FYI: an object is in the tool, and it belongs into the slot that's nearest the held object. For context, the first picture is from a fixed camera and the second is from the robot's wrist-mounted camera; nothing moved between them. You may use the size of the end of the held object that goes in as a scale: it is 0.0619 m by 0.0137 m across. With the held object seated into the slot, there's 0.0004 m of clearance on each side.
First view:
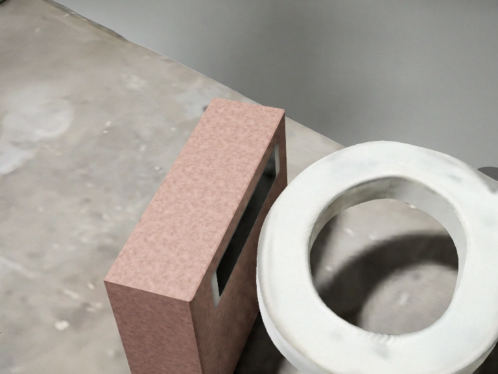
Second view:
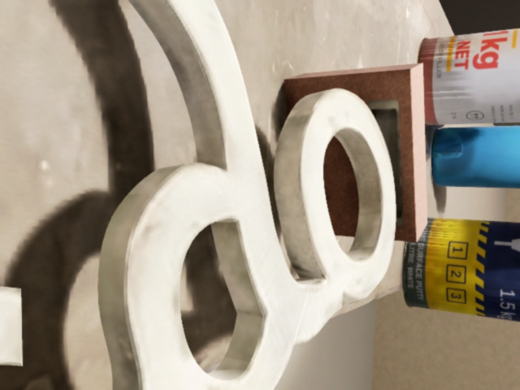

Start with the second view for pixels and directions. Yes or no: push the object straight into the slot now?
No. Tilt the object's tail end 6.0° right and 6.3° up in the image, pivoting on its leading end. Roll it 9.6° clockwise, as seen from its tail end. Move the object 3.1 mm right and 5.8 mm down in the image. Then guide it straight in.
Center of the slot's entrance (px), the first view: (248, 219)
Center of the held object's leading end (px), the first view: (260, 239)
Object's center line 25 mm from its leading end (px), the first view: (329, 255)
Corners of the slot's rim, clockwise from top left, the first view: (274, 148), (276, 176), (219, 298), (215, 270)
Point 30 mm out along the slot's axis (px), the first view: (328, 236)
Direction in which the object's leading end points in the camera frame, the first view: [-0.97, -0.21, 0.13]
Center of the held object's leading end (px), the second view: (378, 157)
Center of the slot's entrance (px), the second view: (386, 164)
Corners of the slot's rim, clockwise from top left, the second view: (369, 109), (396, 108), (401, 218), (376, 216)
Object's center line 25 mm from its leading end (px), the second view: (358, 174)
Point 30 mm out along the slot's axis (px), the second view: (370, 180)
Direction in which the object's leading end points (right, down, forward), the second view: [0.56, -0.40, 0.72]
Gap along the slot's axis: 6.5 mm
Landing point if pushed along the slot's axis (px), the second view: (381, 154)
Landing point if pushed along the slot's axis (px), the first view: (243, 235)
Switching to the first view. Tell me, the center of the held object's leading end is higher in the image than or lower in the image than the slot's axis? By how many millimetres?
6.2 mm lower
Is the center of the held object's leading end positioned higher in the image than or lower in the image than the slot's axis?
Lower
